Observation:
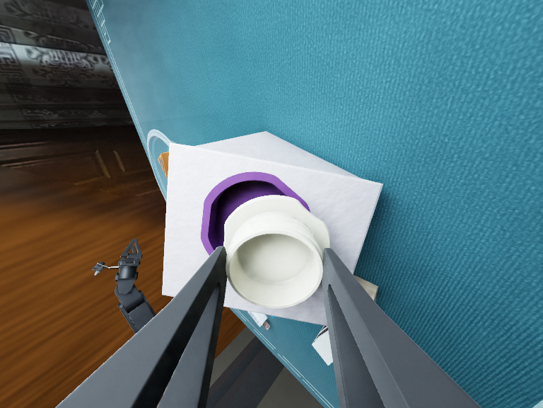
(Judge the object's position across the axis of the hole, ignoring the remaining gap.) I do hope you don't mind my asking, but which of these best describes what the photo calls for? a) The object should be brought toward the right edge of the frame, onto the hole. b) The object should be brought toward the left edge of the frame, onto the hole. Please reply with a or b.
b
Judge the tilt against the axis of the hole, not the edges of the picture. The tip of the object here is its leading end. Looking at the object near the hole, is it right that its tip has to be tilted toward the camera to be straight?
No
